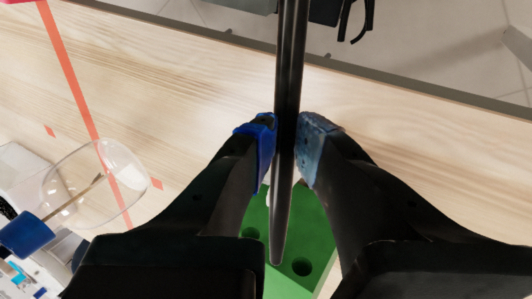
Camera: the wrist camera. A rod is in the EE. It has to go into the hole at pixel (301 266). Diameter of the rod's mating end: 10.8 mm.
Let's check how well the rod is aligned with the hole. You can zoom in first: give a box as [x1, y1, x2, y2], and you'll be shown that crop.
[190, 179, 310, 299]
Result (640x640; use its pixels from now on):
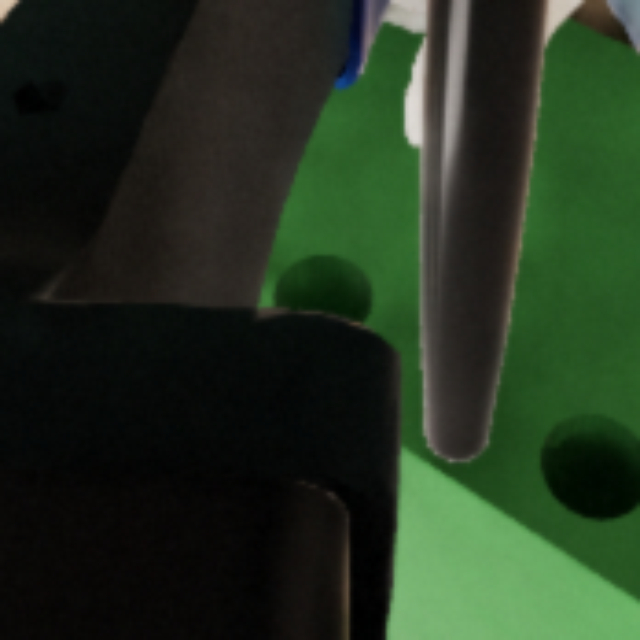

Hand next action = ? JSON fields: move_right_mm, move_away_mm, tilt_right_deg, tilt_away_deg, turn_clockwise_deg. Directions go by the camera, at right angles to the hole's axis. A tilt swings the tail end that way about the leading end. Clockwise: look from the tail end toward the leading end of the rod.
{"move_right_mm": 16.2, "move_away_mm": 9.5, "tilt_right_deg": 2, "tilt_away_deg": -11, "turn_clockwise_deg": 0}

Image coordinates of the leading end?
(456, 444)

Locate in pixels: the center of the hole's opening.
(595, 465)

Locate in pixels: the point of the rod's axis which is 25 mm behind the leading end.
(468, 272)

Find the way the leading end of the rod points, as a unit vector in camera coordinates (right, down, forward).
[-0.03, 0.90, 0.43]

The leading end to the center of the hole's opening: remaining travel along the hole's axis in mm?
14 mm

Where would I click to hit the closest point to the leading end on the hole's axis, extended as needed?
(609, 400)

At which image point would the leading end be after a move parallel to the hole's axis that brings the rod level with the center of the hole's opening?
(449, 509)

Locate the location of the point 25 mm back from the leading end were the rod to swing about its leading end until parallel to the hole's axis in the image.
(469, 312)
